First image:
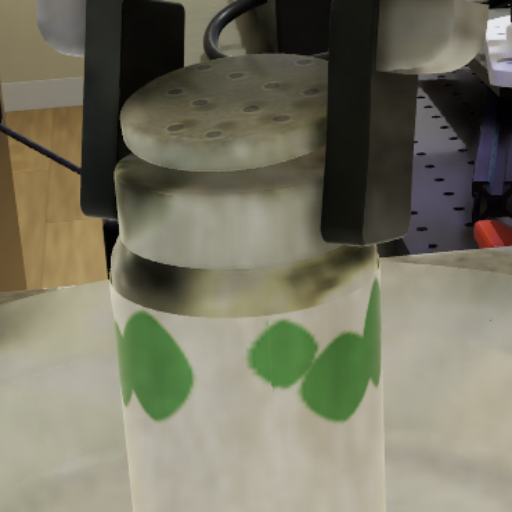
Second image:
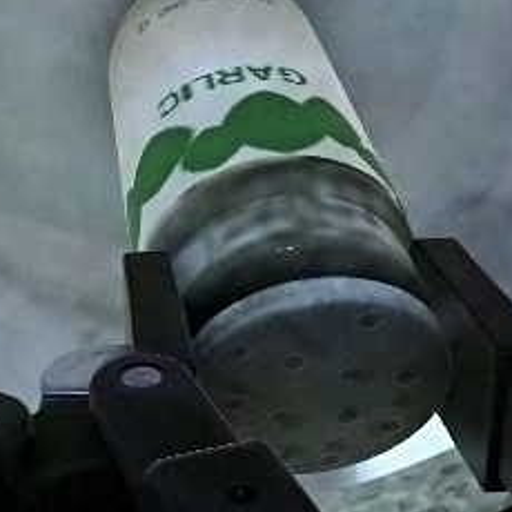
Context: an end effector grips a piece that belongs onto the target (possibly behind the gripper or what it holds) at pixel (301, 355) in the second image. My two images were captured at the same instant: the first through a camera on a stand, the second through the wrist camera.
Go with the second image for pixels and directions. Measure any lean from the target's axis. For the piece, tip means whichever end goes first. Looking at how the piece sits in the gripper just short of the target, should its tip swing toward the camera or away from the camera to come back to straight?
Its tip should swing 8° away from the camera.
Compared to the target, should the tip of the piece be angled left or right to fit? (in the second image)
Left.
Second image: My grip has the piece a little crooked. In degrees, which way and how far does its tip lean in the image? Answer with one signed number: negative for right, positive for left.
-2°
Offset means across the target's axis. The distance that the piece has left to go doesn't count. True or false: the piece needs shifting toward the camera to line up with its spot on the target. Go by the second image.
False
